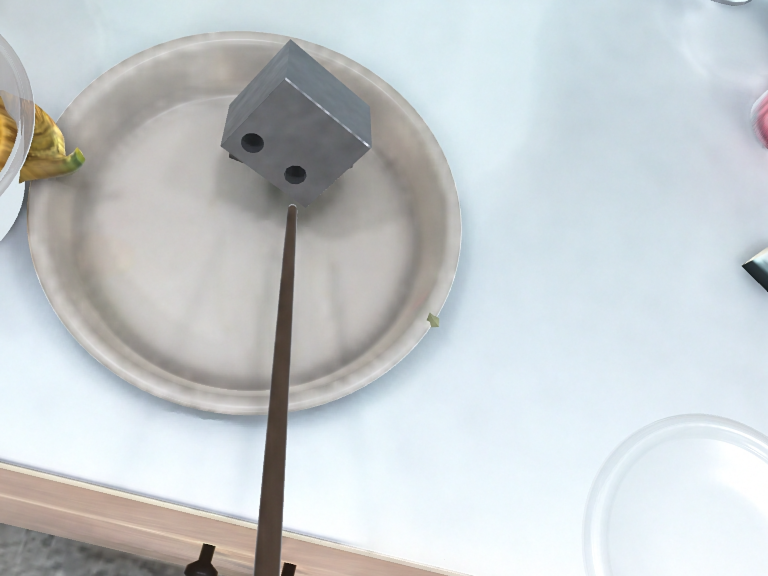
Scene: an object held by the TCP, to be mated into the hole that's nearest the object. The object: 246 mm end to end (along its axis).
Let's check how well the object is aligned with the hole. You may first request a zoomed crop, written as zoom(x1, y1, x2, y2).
zoom(240, 150, 360, 270)
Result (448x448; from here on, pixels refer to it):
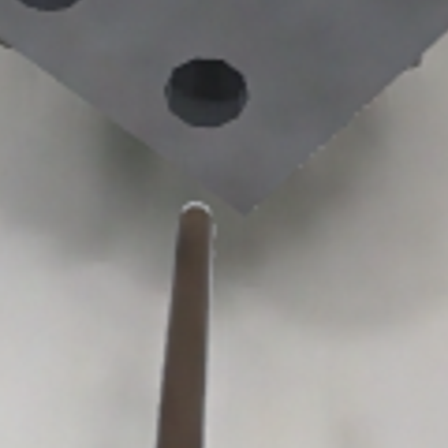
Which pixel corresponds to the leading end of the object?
(196, 213)
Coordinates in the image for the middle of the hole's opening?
(206, 93)
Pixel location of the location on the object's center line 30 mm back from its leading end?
(183, 398)
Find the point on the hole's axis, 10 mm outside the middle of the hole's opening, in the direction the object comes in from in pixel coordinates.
(202, 143)
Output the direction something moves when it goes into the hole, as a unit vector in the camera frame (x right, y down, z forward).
[-0.04, -0.67, 0.74]
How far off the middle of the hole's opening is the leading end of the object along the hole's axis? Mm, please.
21 mm
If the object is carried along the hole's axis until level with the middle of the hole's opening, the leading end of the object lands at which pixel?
(205, 106)
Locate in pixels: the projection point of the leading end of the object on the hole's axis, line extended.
(197, 199)
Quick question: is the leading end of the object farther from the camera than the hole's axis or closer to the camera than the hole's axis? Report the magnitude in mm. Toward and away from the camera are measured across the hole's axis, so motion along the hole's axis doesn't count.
farther, 2 mm
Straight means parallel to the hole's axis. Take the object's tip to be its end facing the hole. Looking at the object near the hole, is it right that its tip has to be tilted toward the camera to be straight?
No
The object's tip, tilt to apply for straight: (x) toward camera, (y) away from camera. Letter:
y
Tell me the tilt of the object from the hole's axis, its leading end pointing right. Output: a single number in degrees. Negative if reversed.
-1
